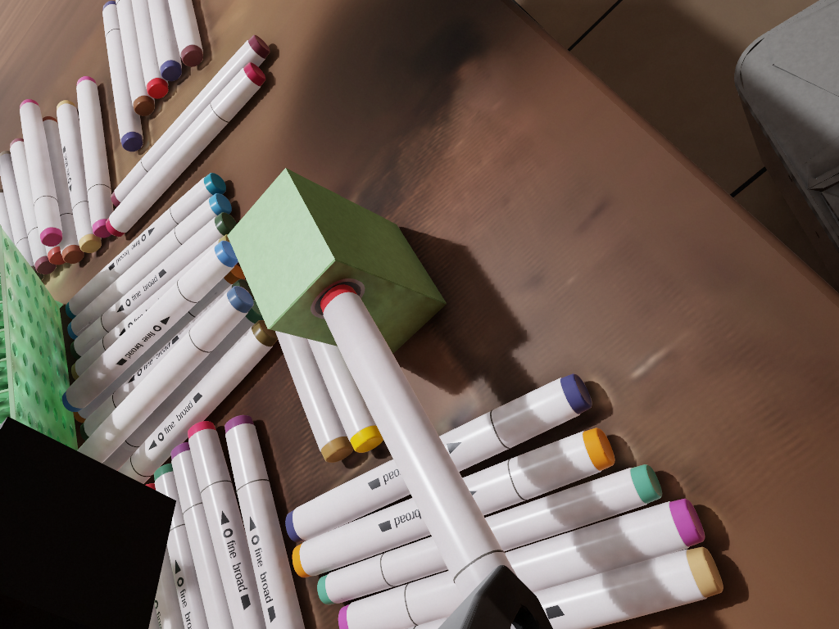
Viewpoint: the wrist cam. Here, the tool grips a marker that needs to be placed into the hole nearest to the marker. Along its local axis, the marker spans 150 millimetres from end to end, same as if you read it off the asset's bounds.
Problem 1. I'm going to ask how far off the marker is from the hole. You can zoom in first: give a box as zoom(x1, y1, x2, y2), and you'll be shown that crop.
zoom(230, 210, 430, 410)
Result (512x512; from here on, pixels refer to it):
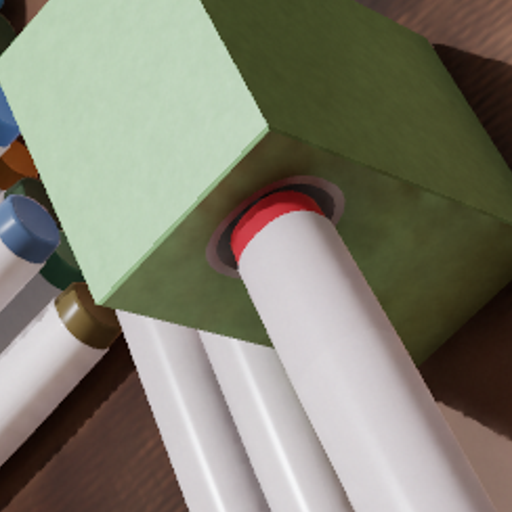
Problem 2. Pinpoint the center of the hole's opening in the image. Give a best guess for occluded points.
[276, 228]
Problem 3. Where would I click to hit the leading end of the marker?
[273, 223]
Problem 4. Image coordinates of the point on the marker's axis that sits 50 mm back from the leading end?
[406, 475]
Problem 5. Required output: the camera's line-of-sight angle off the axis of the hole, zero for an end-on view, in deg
54.4°
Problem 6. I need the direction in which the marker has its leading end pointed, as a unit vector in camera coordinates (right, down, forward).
[-0.43, -0.68, 0.59]
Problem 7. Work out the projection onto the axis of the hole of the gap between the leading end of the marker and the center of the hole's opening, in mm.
1.8 mm
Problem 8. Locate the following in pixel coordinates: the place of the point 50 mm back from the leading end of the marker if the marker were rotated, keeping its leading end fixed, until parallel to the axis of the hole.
[412, 491]
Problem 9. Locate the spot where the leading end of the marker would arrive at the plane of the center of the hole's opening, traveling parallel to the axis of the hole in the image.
[268, 215]
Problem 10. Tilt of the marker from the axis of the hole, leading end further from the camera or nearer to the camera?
Further
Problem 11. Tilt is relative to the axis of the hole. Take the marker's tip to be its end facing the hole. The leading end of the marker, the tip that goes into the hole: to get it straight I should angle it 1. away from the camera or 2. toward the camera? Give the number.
2
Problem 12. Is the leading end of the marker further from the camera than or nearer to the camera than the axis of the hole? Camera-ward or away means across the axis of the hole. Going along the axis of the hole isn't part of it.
Nearer
